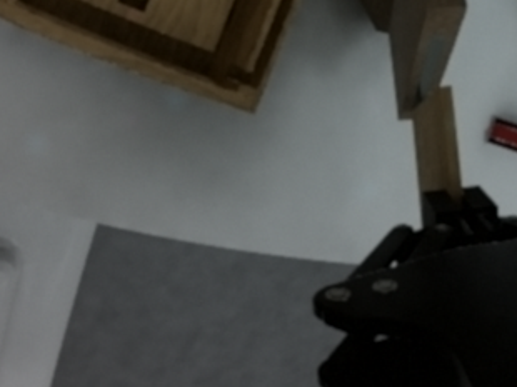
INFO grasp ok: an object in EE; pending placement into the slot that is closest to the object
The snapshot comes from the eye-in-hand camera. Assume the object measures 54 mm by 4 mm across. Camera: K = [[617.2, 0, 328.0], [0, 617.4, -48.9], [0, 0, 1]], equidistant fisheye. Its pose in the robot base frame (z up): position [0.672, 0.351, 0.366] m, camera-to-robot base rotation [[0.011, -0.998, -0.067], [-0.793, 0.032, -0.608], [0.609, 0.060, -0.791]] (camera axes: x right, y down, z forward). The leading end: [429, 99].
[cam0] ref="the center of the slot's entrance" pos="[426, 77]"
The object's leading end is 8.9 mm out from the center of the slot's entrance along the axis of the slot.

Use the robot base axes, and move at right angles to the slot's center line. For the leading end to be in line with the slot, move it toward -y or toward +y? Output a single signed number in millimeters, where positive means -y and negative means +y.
0.4
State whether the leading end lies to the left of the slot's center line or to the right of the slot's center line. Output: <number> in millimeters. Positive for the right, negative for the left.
-0.3
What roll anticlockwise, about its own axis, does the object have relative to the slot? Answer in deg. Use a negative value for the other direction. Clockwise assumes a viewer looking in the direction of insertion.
-1
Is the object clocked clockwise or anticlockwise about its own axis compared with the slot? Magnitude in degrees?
1° clockwise
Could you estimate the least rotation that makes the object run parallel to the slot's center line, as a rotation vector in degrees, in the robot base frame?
[-1, 12, -10]
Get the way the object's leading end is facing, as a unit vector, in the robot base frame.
[0.89, -0.22, -0.40]
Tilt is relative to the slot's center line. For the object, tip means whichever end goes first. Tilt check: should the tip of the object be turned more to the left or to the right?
left
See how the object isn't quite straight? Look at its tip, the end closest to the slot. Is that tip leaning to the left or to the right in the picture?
Right
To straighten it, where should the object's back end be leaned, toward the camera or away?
It should be leaned toward the camera.
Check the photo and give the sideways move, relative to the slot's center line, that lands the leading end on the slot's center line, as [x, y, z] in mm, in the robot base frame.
[-0.2, -0.4, 0.1]
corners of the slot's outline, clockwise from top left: [431, 40], [445, 39], [422, 108], [411, 108]
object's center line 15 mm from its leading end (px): [433, 141]
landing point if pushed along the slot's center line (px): [426, 77]
